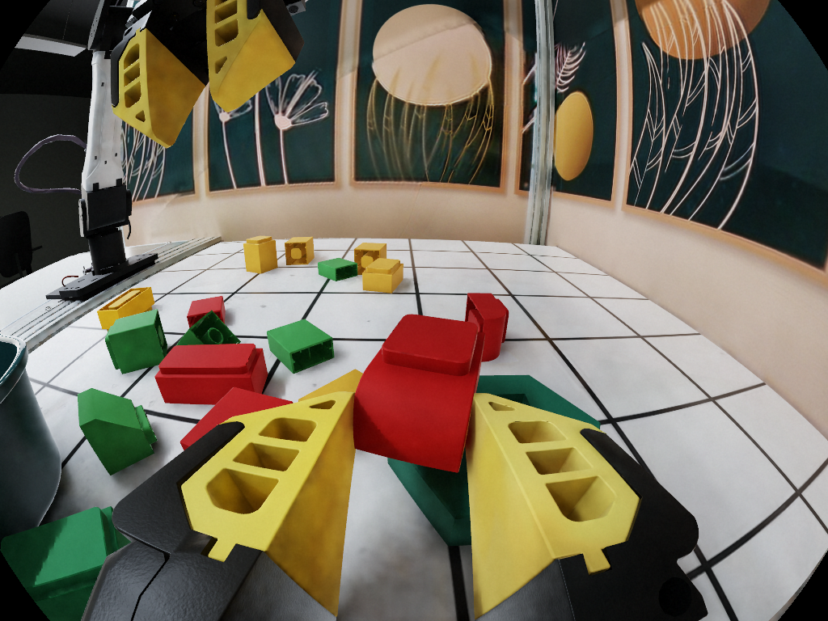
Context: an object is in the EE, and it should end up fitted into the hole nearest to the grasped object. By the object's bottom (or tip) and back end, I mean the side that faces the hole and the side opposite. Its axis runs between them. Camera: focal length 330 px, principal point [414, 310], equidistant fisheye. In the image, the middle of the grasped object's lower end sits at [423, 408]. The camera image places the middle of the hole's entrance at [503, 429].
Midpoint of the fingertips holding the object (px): [409, 406]
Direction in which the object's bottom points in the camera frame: [-0.02, 0.91, 0.41]
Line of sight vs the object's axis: 49 degrees
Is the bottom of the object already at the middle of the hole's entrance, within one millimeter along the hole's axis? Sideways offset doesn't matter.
No
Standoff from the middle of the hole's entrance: 22 mm
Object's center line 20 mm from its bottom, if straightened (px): [426, 357]
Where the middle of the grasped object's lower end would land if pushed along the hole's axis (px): [421, 452]
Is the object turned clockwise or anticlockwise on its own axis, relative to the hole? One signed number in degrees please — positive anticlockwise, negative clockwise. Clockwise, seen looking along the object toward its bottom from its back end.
-16
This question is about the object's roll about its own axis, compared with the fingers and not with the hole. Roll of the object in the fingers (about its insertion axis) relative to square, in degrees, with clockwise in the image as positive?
15°
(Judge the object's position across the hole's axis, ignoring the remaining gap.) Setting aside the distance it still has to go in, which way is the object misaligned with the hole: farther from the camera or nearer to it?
Nearer
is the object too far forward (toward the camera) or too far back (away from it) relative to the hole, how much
too far forward, 20 mm
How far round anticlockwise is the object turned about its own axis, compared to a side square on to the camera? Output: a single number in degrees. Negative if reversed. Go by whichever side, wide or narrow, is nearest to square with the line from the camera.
-12
